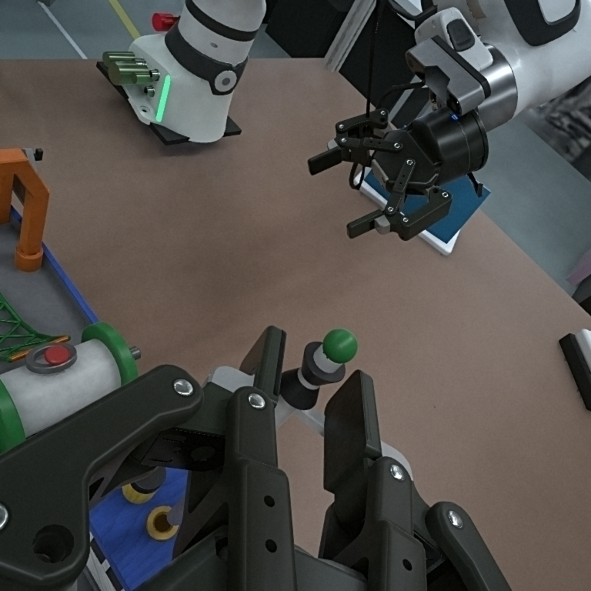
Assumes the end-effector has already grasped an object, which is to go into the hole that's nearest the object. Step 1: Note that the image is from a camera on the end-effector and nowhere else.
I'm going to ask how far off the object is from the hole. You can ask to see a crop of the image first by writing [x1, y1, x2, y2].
[110, 480, 210, 580]
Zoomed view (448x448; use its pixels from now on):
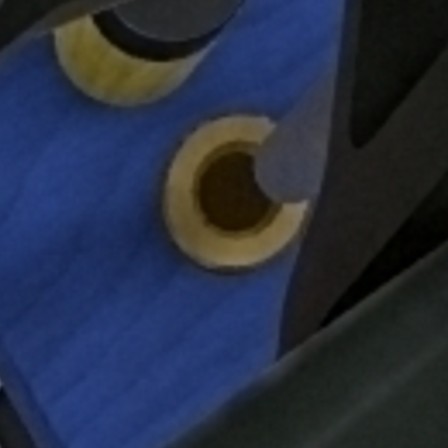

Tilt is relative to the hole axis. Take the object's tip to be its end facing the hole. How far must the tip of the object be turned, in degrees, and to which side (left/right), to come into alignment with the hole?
3 degrees, right

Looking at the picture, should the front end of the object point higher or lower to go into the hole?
higher

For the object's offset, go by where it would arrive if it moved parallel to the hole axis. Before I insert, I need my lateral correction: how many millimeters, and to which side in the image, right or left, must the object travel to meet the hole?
1.8 mm, left

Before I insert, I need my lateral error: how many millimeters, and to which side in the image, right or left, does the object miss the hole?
1.8 mm, right

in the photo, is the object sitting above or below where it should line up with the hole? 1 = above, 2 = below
2

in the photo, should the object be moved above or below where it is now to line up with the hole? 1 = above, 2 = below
1
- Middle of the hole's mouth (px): (238, 189)
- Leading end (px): (283, 172)
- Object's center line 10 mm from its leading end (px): (316, 137)
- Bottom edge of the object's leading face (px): (279, 207)
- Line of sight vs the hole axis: 21°
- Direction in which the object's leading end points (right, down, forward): [-0.50, 0.63, 0.60]
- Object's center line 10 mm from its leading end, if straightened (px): (310, 144)
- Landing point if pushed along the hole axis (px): (252, 204)
